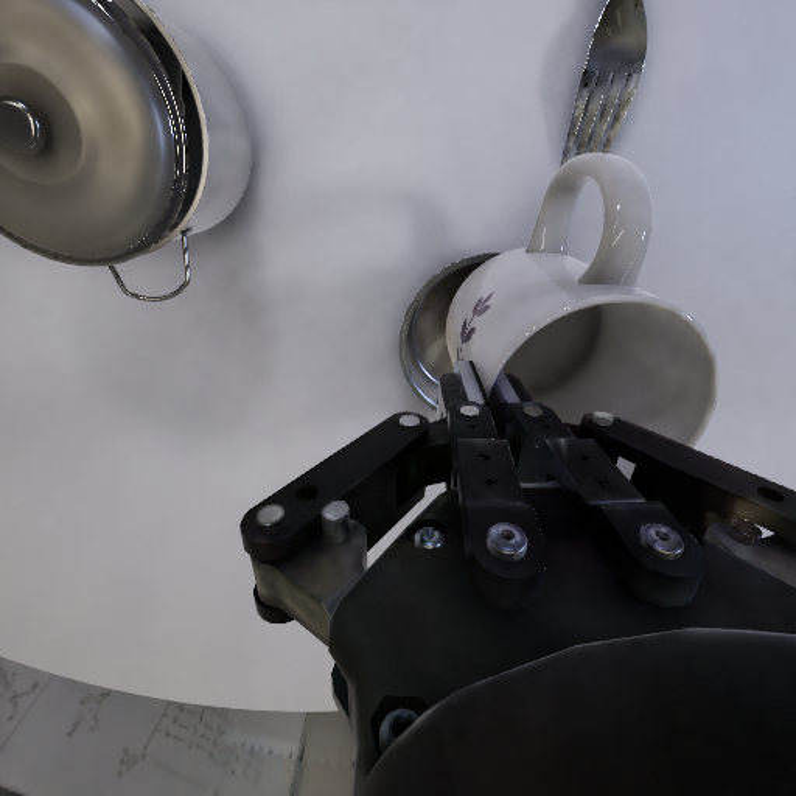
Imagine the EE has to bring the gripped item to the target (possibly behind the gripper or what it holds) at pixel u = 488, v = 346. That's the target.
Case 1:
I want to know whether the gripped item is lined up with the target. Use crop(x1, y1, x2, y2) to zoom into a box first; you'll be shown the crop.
crop(300, 90, 750, 540)
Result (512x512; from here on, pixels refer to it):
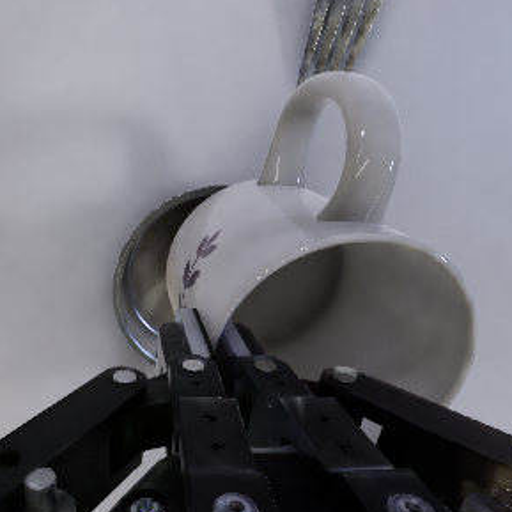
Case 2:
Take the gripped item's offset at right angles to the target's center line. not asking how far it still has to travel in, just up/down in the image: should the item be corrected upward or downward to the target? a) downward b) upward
a
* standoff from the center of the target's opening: 0 mm
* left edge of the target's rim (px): (117, 292)
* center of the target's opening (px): (214, 291)
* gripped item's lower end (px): (252, 270)
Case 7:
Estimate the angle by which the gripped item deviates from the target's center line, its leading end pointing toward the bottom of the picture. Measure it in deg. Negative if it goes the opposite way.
0.5
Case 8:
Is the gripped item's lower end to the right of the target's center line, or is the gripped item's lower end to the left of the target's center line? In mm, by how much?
right, 17 mm
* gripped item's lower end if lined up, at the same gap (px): (215, 292)
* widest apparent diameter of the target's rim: 199 px
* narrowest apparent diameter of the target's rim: 177 px
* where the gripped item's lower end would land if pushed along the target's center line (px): (252, 269)
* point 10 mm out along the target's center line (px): (219, 299)
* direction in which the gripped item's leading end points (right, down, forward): [-0.01, -0.45, 0.89]
